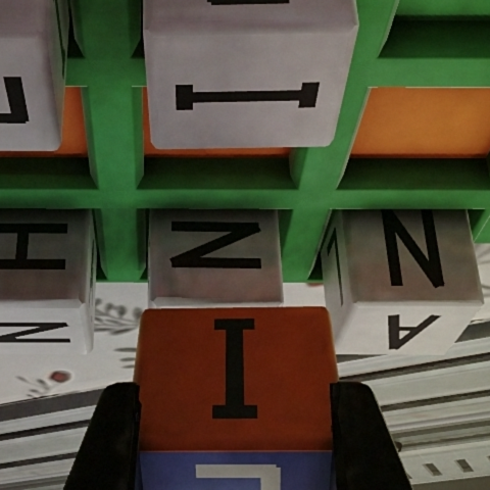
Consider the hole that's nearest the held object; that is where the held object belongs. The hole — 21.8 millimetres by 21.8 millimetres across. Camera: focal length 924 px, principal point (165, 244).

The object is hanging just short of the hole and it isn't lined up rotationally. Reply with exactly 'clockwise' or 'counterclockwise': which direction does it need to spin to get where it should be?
clockwise
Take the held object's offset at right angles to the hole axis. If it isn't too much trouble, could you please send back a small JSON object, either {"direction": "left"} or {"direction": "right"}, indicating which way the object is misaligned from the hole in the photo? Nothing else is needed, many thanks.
{"direction": "right"}
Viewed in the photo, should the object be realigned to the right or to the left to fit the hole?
Left
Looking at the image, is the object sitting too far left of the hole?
No
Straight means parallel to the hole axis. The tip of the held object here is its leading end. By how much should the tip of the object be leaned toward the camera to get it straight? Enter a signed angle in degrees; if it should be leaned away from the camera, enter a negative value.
26.3°
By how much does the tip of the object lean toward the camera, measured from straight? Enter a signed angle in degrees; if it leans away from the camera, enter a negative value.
-26.3°
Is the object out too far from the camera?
No
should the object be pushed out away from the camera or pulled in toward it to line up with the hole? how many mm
pushed out away from the camera, 6 mm
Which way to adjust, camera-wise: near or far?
Far.
